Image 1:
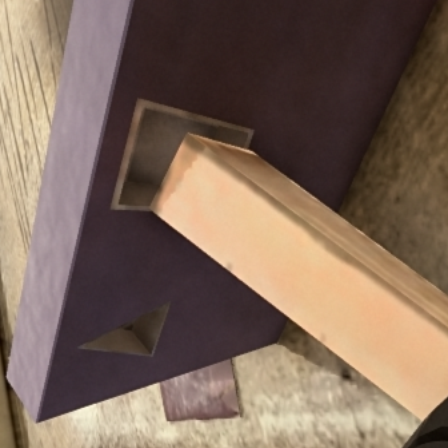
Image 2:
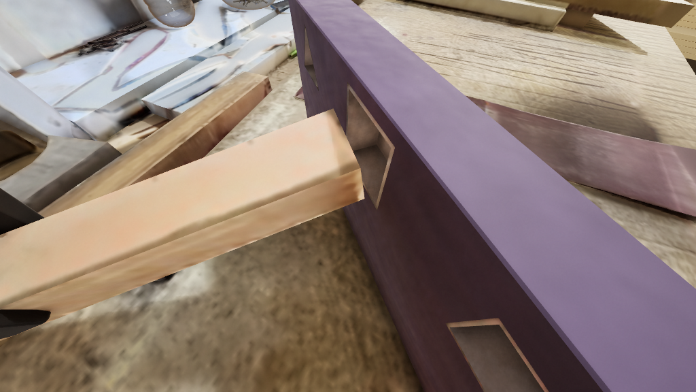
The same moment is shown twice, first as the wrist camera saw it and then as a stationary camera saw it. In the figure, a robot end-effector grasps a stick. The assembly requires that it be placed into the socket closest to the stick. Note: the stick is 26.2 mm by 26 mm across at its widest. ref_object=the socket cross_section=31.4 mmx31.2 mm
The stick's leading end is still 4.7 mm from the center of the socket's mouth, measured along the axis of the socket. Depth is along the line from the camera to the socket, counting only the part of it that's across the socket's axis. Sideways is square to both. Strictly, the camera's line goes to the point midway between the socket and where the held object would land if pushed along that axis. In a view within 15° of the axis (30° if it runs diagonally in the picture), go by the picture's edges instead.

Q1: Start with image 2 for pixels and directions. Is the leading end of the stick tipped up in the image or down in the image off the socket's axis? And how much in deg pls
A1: up, 5°

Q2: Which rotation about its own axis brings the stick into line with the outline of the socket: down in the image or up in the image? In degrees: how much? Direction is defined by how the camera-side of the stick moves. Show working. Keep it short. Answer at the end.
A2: Across its leading end, its midline runs from [339, 132] to [362, 185]
Matched to the socket, that would run from [340, 135] to [362, 183]
So it's rolled about 8° down in the image
So: up, 8°

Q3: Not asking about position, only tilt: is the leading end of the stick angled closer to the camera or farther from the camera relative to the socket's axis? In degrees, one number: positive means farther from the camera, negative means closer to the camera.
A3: -11

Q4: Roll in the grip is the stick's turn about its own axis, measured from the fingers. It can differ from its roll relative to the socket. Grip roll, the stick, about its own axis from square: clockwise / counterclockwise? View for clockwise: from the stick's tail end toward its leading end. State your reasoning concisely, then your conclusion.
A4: Across its leading end, its midline runs from [339, 132] to [362, 185]
Square in the fingers, that would run from [340, 135] to [362, 183]
So it's rolled about 8° clockwise
So: clockwise

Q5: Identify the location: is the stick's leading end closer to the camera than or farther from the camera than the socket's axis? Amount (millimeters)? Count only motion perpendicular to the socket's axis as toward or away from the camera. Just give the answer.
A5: farther, 2.7 mm

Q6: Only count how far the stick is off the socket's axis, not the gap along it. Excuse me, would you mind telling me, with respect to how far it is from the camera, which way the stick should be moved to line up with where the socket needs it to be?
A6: Nearer the camera
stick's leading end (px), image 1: [205, 177]
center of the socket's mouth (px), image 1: [188, 166]
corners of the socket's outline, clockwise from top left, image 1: [143, 105], [248, 133], [221, 210], [117, 204]
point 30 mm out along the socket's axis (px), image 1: [244, 215]
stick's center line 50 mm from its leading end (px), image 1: [323, 267]
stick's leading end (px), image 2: [350, 157]
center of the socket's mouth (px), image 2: [363, 150]
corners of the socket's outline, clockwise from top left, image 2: [348, 88], [391, 147], [375, 205], [346, 152]
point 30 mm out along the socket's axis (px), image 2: [284, 172]
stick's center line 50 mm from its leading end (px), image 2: [227, 204]
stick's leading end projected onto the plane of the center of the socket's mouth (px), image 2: [361, 154]
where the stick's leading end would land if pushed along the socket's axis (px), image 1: [196, 170]
